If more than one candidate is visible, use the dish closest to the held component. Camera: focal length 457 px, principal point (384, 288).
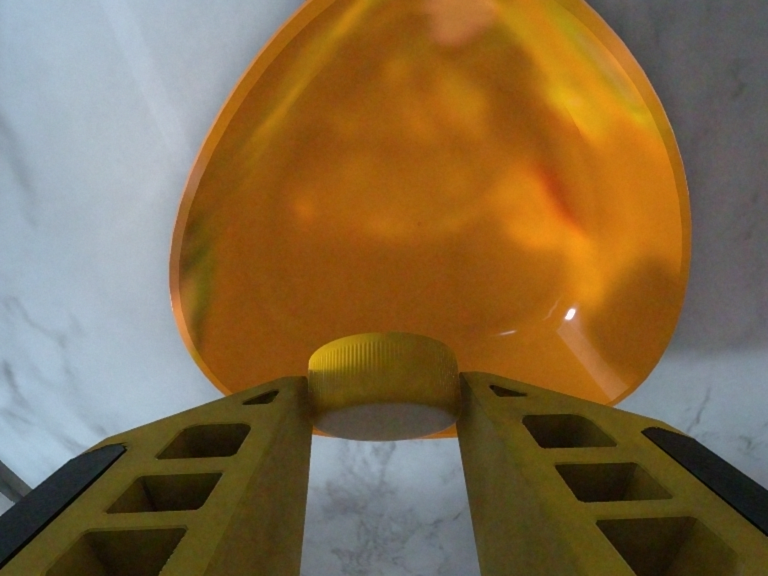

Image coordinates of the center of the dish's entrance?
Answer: (440, 294)
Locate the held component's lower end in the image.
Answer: (383, 364)
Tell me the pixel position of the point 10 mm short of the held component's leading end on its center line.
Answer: (384, 412)
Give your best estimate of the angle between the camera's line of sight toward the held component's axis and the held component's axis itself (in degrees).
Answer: 67 degrees
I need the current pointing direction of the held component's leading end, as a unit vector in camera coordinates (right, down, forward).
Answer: [-0.03, -0.84, 0.54]
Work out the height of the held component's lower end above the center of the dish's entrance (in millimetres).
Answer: 7.8 mm
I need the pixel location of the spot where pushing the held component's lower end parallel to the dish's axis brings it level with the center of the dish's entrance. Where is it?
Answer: (382, 339)
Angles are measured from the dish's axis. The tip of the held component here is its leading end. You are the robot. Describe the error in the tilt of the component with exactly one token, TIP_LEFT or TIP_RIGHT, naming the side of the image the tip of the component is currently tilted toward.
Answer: TIP_RIGHT
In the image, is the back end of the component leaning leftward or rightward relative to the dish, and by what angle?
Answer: Leftward, 2°
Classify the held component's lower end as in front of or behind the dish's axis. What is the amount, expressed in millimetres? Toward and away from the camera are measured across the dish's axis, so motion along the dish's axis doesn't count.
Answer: behind, 10.8 mm
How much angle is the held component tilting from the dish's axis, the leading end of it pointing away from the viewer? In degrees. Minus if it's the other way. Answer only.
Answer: -23
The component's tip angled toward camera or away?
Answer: toward
